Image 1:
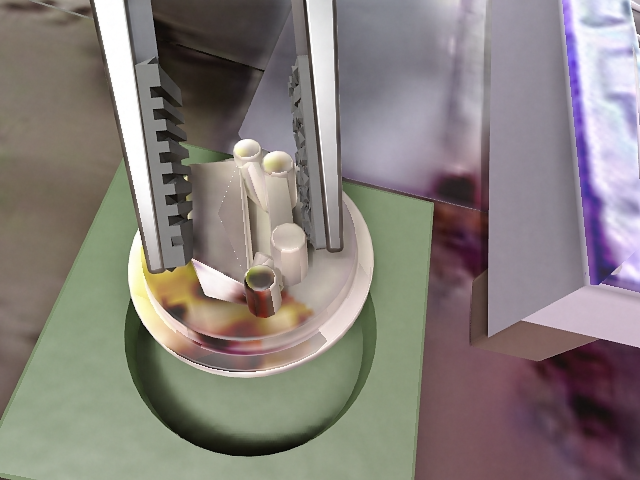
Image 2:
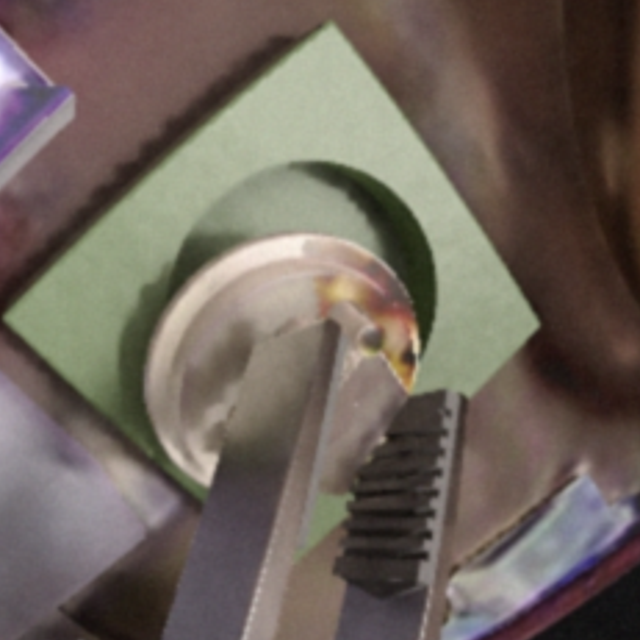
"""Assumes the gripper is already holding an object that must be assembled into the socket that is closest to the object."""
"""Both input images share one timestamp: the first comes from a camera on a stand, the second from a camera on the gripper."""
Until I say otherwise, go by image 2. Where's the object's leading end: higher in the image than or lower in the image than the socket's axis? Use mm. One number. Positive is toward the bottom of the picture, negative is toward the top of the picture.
+13.2
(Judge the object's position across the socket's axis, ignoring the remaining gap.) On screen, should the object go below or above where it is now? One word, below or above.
above
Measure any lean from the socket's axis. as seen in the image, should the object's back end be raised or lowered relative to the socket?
it should be raised.
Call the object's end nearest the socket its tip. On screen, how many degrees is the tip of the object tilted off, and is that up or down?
8°, up
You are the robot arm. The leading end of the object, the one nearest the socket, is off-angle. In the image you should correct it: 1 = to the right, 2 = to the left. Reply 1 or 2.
1
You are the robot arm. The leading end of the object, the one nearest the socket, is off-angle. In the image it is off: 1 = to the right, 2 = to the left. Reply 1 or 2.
2
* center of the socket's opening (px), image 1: (256, 319)
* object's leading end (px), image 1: (254, 259)
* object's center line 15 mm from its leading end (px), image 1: (249, 231)
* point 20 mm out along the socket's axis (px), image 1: (258, 296)
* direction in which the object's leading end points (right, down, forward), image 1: [-0.03, 0.51, 0.86]
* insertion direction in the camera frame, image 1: [-0.15, 0.44, 0.89]
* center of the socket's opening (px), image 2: (311, 306)
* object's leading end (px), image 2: (285, 370)
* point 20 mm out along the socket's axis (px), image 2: (342, 326)
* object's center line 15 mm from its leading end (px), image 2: (309, 399)
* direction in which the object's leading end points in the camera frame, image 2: [-0.31, -0.42, 0.85]
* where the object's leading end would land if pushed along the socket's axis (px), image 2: (277, 361)
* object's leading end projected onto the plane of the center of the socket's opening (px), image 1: (253, 268)
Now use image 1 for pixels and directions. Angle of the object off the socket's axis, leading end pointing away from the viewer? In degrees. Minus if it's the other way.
-4
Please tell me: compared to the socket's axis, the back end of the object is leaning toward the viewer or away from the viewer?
away
